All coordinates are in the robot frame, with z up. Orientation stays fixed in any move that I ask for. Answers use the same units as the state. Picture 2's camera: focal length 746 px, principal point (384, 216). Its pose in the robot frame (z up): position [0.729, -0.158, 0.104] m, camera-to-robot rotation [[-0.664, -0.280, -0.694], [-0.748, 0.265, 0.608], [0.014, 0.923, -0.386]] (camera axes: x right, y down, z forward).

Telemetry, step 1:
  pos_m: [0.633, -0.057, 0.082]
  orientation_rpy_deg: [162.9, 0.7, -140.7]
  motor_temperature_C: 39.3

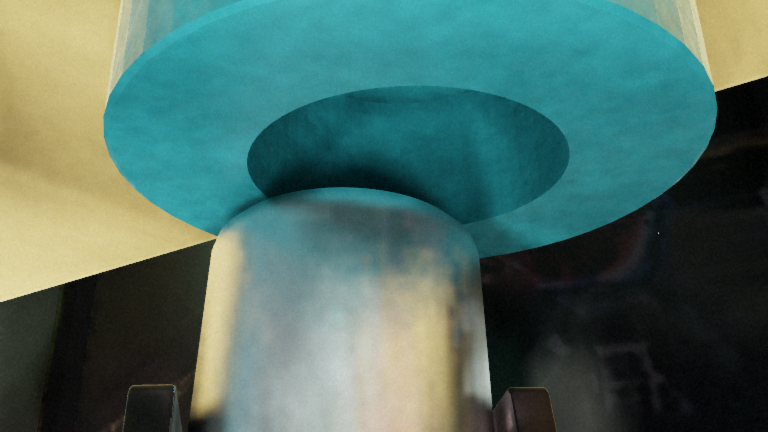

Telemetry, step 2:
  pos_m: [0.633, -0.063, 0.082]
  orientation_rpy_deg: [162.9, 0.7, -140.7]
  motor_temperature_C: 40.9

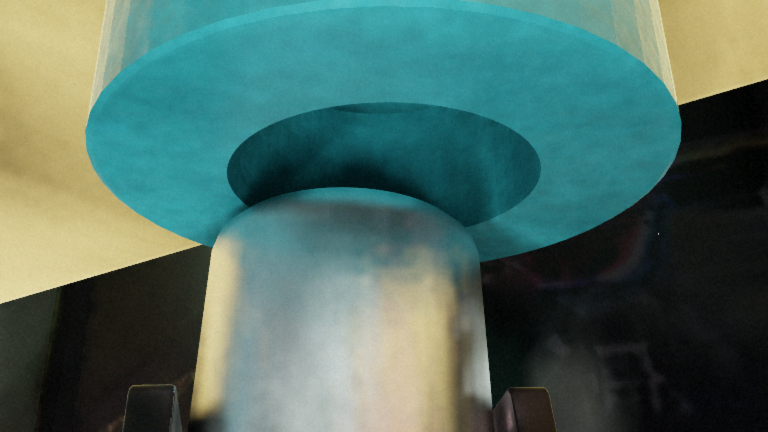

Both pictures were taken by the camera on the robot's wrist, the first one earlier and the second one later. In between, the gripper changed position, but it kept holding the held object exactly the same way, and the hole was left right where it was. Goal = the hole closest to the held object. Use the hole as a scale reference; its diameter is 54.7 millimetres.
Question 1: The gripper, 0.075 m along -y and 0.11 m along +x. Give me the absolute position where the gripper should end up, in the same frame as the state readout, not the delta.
[0.743, -0.138, 0.082]
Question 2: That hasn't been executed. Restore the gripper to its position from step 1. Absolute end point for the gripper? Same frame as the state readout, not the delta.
[0.633, -0.057, 0.082]
